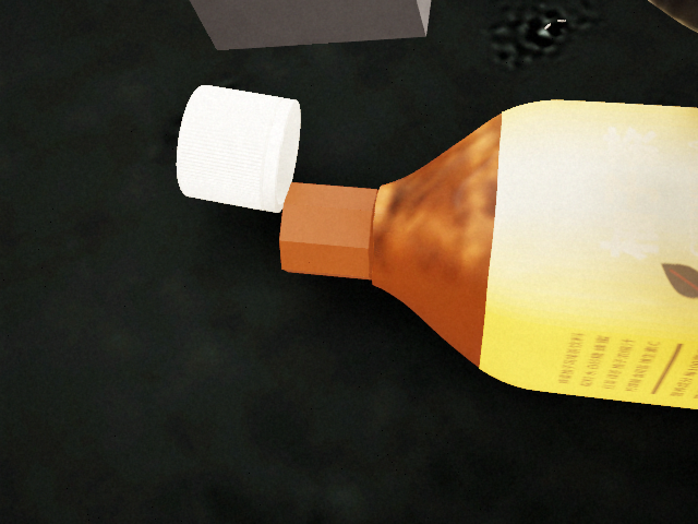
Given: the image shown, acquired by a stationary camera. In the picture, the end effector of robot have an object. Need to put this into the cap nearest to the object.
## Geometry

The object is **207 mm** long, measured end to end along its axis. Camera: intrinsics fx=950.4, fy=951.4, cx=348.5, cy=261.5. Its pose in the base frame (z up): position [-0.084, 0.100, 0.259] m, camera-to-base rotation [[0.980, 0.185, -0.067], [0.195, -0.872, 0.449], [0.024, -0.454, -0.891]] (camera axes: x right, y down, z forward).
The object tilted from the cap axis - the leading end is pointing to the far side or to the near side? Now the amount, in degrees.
3° to the far side
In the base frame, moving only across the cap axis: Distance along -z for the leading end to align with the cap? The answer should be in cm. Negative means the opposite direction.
-0.52
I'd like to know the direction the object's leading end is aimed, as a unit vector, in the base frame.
[-0.99, -0.05, -0.11]
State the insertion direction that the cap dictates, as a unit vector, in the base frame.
[-1.00, 0.00, -0.01]
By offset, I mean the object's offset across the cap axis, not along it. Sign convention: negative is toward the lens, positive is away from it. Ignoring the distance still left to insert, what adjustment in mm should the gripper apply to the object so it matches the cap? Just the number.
4.2
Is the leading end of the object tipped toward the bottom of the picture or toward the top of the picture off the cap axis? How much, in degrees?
5° down
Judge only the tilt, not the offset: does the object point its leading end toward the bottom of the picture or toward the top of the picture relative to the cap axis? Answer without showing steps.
down
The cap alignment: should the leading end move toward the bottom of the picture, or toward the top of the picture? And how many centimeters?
1.76 cm up
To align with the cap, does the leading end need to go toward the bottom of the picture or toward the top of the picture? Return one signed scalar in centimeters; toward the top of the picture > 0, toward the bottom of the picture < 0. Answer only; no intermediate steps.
+1.76
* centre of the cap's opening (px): [287, 157]
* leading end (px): [289, 227]
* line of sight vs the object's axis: 78°
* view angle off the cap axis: 81°
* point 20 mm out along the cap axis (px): [364, 170]
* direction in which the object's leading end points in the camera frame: [-0.99, -0.09, 0.14]
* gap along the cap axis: 0.42 cm
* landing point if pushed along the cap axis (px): [273, 224]
